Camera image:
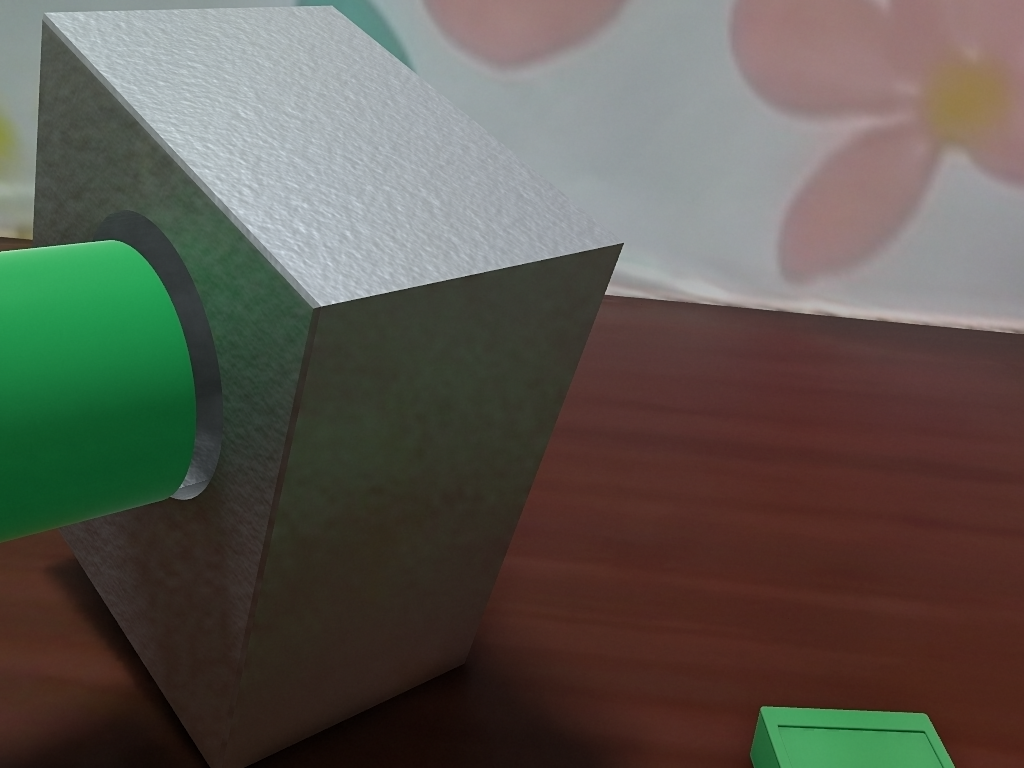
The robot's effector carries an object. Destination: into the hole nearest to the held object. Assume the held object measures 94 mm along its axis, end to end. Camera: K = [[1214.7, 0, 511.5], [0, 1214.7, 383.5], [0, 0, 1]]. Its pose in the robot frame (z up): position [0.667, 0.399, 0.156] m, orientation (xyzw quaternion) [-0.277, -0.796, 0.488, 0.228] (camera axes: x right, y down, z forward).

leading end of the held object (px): (129, 372)
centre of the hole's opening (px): (148, 357)
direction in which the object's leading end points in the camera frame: [0.73, -0.18, 0.66]
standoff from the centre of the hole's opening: 3.3 mm
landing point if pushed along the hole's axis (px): (148, 368)
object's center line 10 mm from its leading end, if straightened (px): (67, 386)
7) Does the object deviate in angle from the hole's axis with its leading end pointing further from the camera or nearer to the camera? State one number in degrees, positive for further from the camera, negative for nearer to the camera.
2
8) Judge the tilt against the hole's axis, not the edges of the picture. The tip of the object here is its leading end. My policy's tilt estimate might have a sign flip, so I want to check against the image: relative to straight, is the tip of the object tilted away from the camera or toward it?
The tip is tilted away from the camera.
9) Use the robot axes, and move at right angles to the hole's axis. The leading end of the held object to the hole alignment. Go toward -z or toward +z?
+z
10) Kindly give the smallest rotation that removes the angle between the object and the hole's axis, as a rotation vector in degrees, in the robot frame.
[0, 3, -1]
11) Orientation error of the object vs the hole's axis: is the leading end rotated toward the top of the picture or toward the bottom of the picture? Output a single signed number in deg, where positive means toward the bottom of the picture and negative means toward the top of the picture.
2
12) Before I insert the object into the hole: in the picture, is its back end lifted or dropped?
Lifted
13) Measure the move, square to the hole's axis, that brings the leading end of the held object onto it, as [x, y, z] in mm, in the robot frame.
[0.0, 0.1, 1.9]
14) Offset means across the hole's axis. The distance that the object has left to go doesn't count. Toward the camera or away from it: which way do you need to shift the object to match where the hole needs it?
Toward
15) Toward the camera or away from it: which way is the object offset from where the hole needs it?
Away
